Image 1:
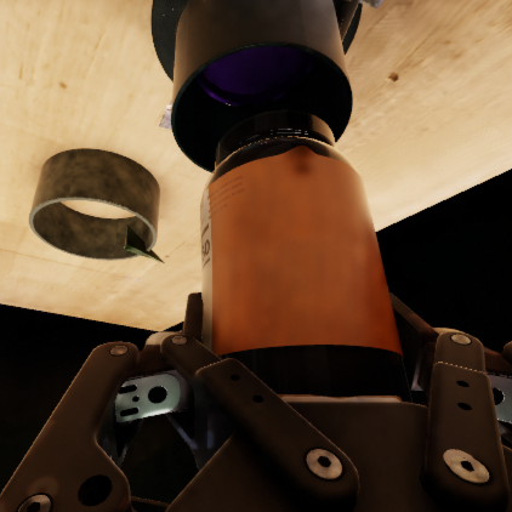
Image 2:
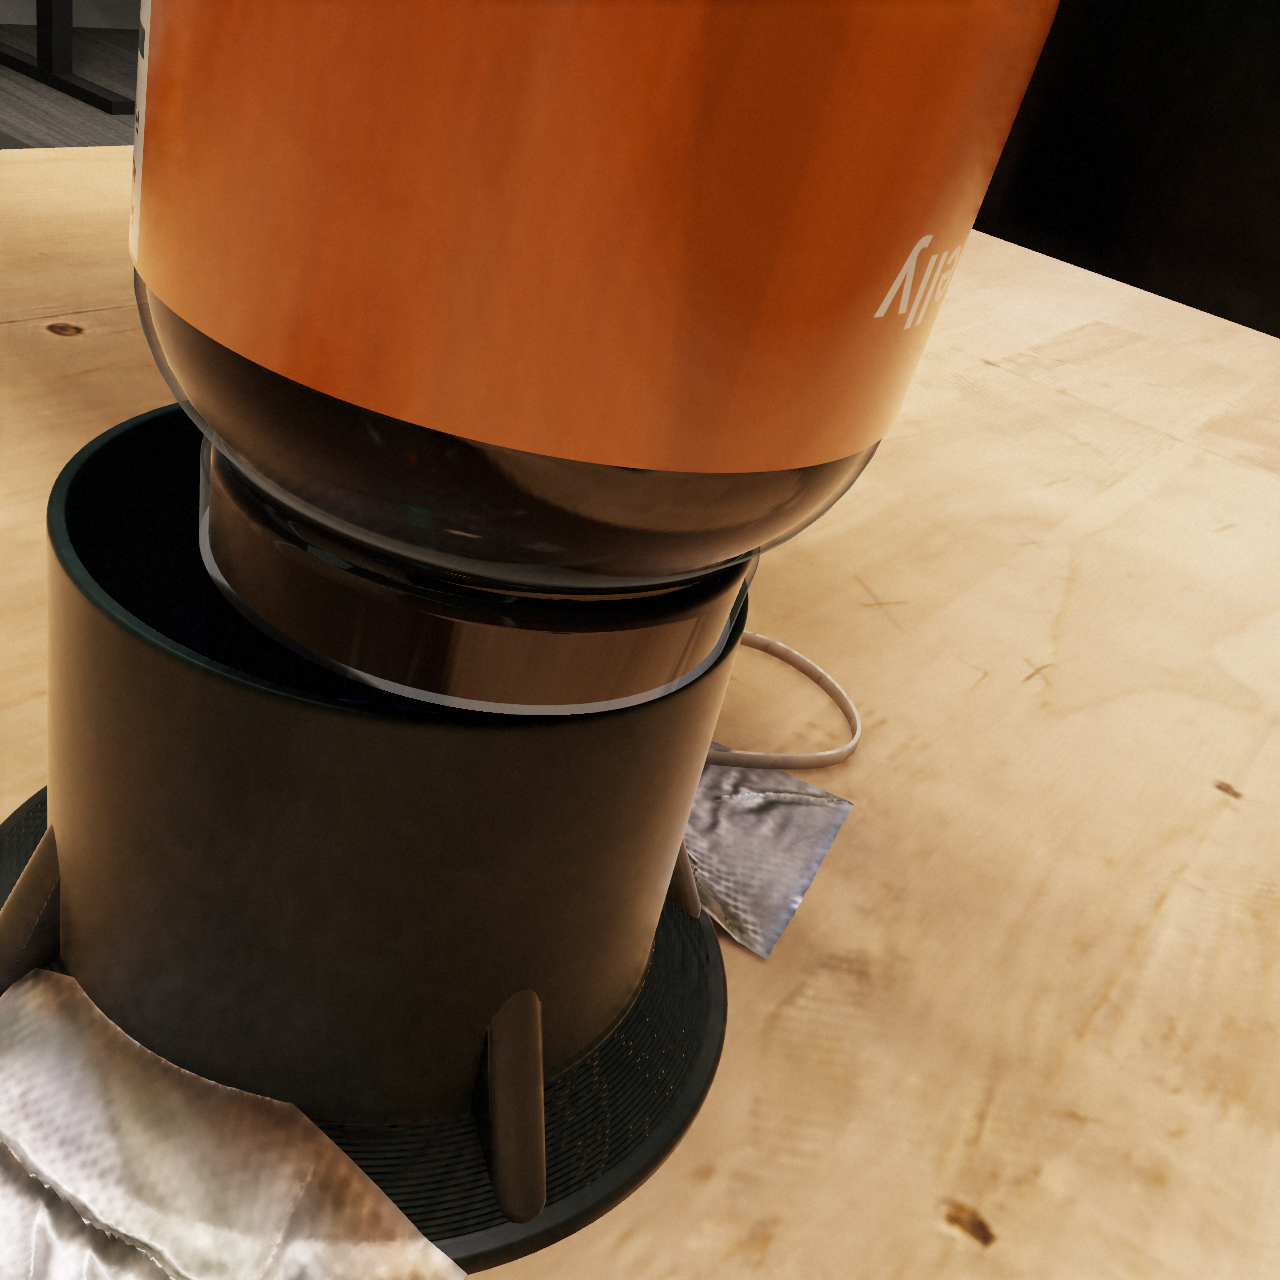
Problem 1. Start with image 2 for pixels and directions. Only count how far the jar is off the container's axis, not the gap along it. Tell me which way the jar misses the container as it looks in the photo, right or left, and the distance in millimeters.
Right, 6.8 millimeters

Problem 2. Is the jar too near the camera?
Yes
